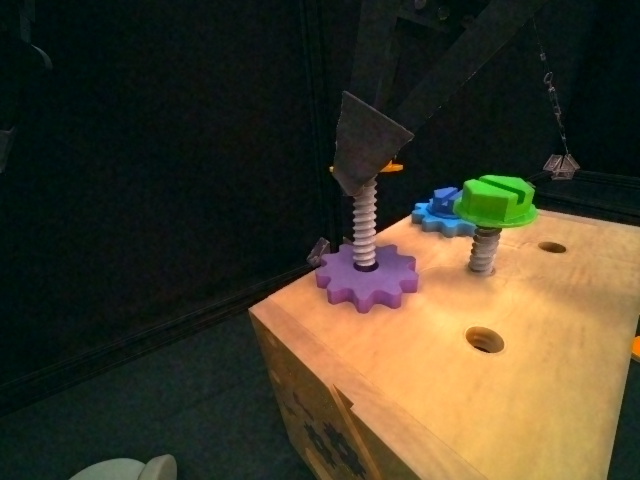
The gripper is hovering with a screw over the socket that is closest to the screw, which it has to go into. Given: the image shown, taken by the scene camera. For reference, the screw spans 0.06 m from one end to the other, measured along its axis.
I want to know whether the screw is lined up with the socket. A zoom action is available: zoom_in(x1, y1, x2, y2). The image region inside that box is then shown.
zoom_in(290, 160, 420, 290)
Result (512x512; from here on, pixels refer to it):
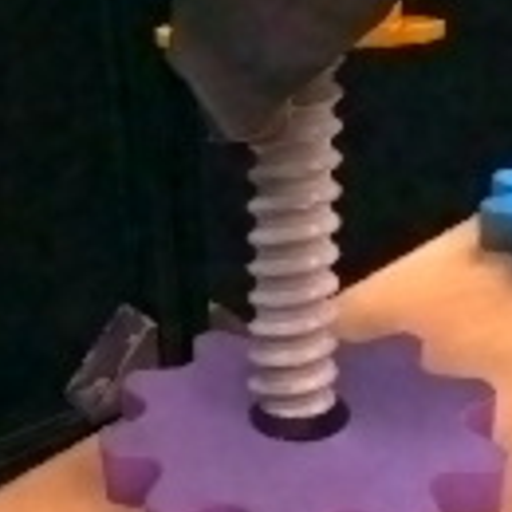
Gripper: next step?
Tilt the screw's back end 2 deg left and 11 deg toward the camera, pivoting on its bottom. Then push it straight in.
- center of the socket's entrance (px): (298, 413)
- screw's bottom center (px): (295, 402)
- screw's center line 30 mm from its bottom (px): (297, 179)
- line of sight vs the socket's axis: 57 deg
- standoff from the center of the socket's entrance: 1.8 mm
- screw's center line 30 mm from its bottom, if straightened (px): (289, 192)
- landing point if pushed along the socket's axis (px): (295, 413)
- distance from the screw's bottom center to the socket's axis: 0.5 mm
